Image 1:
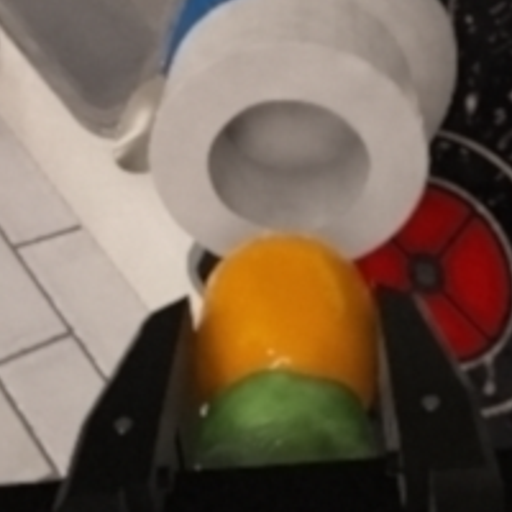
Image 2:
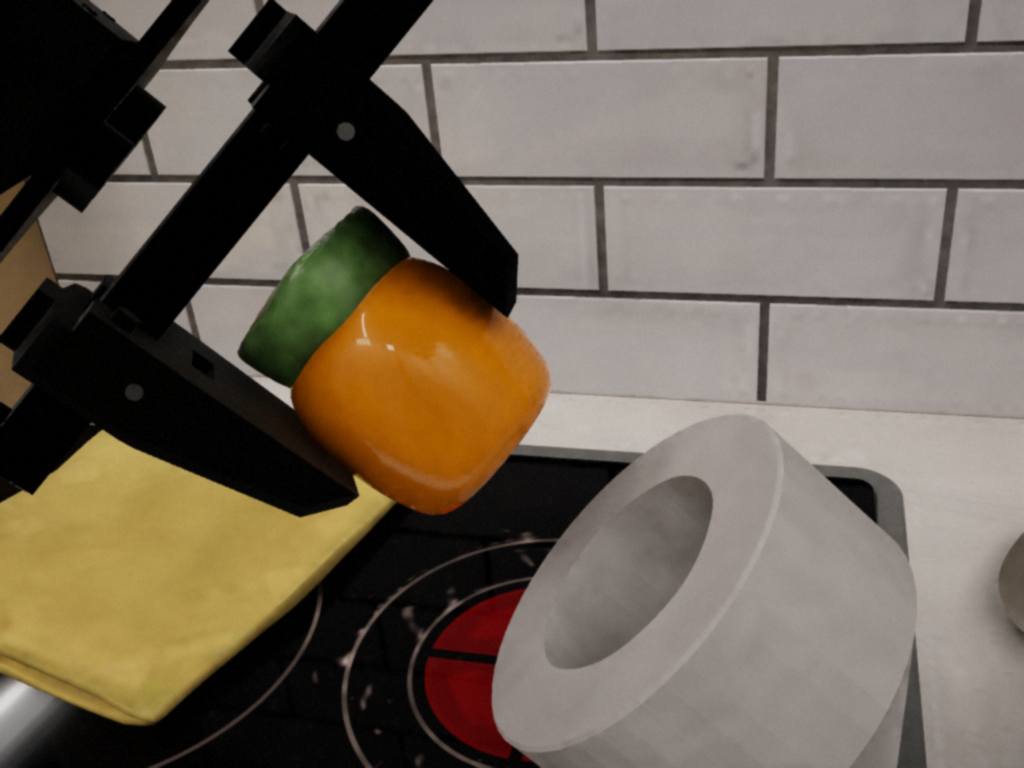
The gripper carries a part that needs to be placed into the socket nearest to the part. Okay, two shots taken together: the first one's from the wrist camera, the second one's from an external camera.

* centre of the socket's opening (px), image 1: (288, 168)
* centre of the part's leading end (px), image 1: (288, 274)
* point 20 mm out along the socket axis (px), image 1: (286, 218)
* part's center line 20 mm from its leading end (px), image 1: (287, 348)
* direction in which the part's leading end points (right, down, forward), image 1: [-0.01, -0.67, 0.74]
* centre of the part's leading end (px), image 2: (500, 453)
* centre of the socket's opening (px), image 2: (624, 569)
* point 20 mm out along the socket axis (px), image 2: (539, 498)
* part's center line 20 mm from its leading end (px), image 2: (413, 378)
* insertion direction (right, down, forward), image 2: [0.74, 0.63, 0.24]
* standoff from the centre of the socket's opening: 27.5 mm
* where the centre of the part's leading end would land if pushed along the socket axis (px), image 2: (612, 547)
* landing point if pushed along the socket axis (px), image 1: (290, 201)

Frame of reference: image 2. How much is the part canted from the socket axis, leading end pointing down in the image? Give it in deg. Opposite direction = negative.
1

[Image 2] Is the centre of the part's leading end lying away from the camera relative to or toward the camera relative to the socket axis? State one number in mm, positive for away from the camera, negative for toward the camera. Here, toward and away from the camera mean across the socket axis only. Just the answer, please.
10.0

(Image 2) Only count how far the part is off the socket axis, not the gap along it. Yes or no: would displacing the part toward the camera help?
Yes

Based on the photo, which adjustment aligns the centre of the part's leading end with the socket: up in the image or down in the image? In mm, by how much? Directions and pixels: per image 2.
down, 1.6 mm

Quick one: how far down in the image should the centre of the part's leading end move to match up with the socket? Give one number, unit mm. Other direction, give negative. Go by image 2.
1.6

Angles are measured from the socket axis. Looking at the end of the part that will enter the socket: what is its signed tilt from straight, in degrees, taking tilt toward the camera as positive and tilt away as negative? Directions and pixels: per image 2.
8°

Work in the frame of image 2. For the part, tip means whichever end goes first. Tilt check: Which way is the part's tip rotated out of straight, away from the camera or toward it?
The tip is rotated 8° toward the camera.

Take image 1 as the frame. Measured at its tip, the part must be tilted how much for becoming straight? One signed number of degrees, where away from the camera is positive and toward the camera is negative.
+8°

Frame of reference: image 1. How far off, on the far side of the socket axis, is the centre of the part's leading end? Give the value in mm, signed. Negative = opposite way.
10.1

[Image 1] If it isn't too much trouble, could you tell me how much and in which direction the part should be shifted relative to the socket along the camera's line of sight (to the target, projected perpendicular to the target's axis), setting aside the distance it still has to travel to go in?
10.1 mm toward the camera
